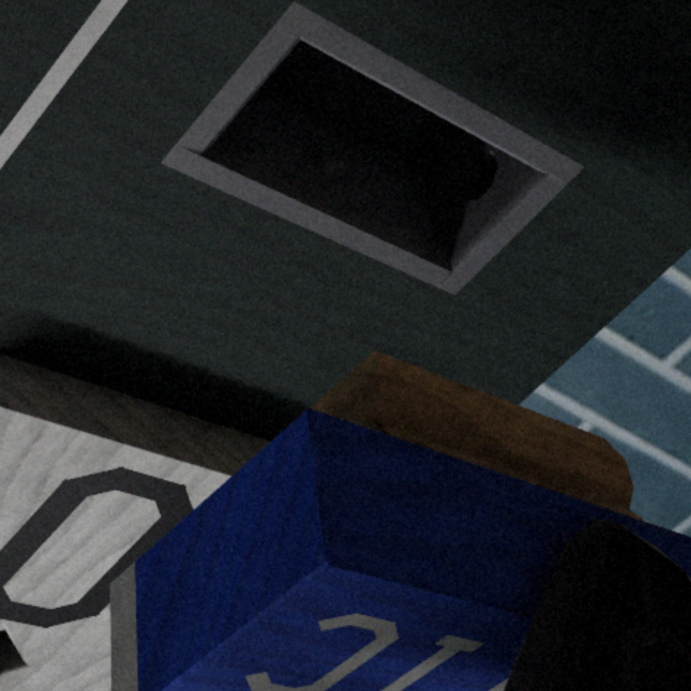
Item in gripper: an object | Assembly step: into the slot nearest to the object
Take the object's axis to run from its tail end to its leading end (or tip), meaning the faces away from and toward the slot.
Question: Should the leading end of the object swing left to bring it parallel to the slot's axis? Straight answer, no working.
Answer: Yes
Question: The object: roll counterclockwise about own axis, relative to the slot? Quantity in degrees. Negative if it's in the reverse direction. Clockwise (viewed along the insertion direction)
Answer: 1
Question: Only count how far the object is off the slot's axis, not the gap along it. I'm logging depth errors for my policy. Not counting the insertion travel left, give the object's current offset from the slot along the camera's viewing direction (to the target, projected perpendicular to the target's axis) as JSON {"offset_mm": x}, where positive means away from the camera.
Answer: {"offset_mm": 12}
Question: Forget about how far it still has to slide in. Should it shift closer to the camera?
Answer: Yes
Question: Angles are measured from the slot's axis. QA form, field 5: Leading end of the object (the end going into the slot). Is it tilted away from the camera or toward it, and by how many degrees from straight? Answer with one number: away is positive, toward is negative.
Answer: -3°
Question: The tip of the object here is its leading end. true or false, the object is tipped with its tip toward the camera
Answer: true
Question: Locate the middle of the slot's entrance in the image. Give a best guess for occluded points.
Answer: x=383, y=164
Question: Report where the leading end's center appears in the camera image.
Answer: x=455, y=429
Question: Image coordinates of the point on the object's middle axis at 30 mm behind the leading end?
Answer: x=502, y=659
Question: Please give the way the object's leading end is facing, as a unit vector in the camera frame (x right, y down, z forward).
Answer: [-0.19, -0.75, 0.63]
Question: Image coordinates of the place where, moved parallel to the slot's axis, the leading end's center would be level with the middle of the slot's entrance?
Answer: x=394, y=231
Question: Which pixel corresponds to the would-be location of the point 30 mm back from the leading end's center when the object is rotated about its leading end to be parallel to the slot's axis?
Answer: x=522, y=646
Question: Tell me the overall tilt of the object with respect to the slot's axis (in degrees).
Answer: 6°
